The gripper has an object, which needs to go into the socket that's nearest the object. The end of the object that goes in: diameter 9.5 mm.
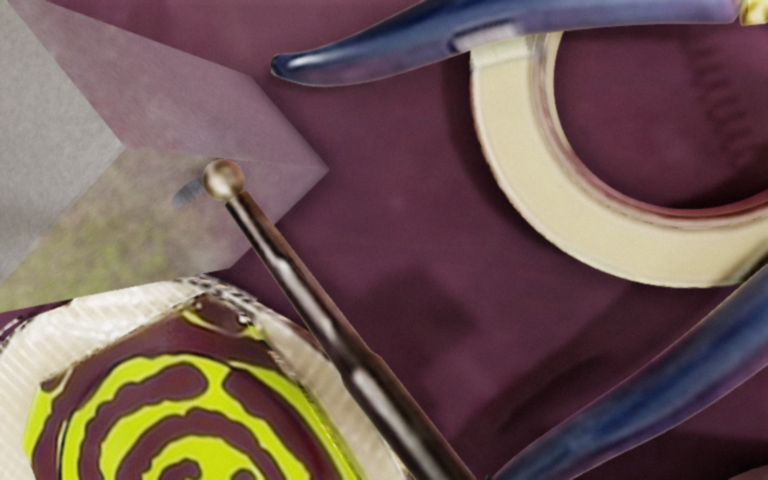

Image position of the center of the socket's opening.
(191, 192)
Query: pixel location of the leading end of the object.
(211, 163)
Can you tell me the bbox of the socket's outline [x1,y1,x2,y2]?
[170, 175, 210, 207]
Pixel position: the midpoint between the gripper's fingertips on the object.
(456, 474)
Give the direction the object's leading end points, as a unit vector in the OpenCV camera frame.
[-0.61, -0.79, 0.10]
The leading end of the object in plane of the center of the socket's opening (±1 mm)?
Yes
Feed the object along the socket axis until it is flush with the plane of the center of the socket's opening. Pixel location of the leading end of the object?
(210, 163)
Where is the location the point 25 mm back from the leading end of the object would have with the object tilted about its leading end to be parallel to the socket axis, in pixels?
(279, 246)
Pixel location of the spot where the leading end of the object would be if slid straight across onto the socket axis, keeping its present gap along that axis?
(191, 192)
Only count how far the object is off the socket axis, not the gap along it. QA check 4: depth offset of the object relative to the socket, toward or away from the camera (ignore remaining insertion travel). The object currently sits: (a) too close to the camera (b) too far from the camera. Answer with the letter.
a
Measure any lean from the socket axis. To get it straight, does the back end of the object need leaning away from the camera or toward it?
Toward the camera
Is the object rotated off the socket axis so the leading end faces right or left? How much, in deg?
2° right
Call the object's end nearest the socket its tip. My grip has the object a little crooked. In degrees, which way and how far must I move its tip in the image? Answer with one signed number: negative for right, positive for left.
2°
